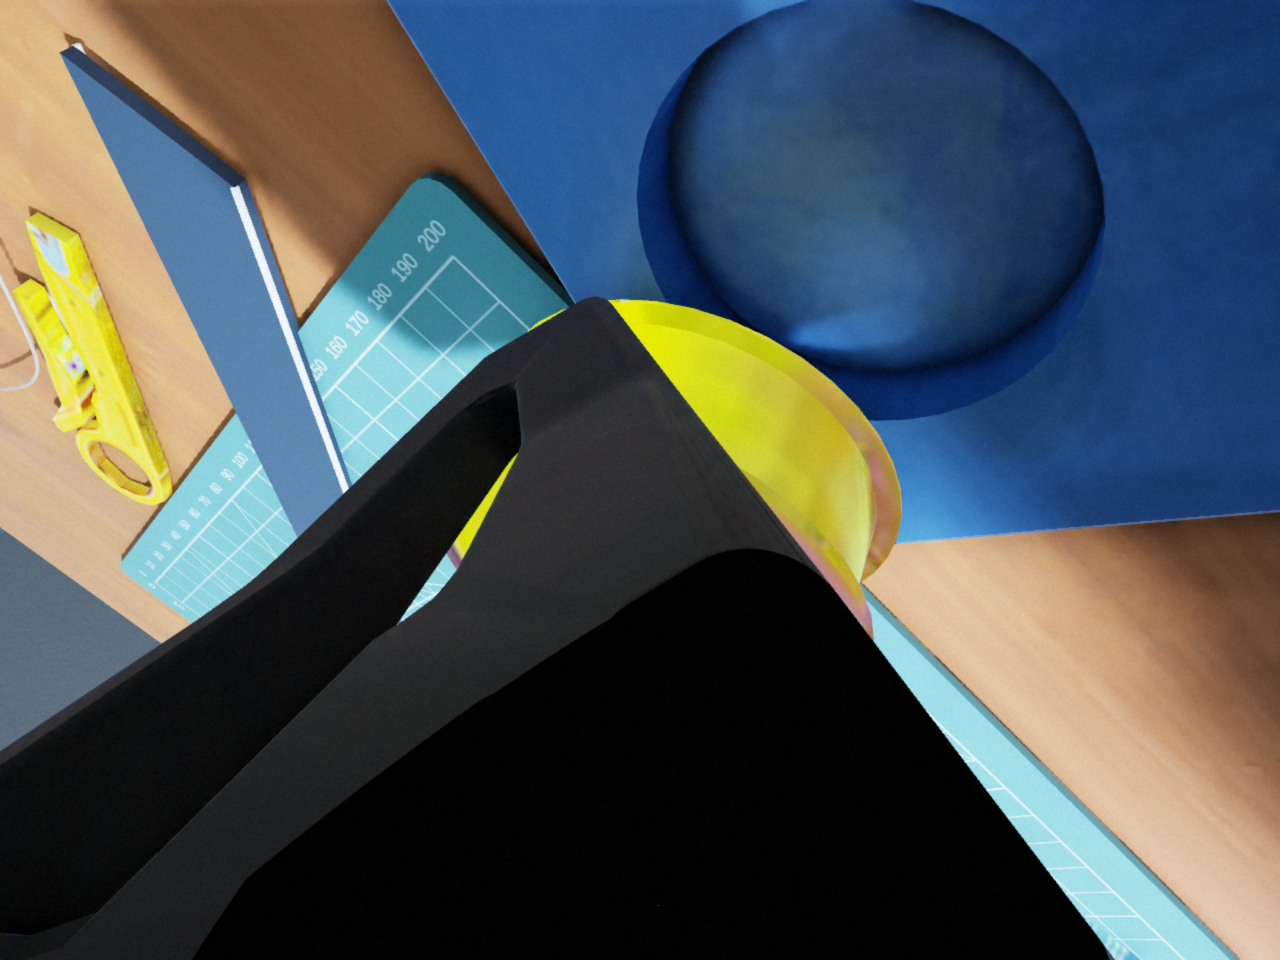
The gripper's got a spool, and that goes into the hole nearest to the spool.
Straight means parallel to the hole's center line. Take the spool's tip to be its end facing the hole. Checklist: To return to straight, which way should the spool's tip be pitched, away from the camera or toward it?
The tip should be pitched 5° away from the camera.

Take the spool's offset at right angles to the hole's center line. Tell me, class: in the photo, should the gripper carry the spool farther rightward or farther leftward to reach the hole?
It should carry it farther rightward.

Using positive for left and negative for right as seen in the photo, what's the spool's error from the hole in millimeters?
+4.9 mm

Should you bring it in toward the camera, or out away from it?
In toward the camera

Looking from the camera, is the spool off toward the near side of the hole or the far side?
Far side

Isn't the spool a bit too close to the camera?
No
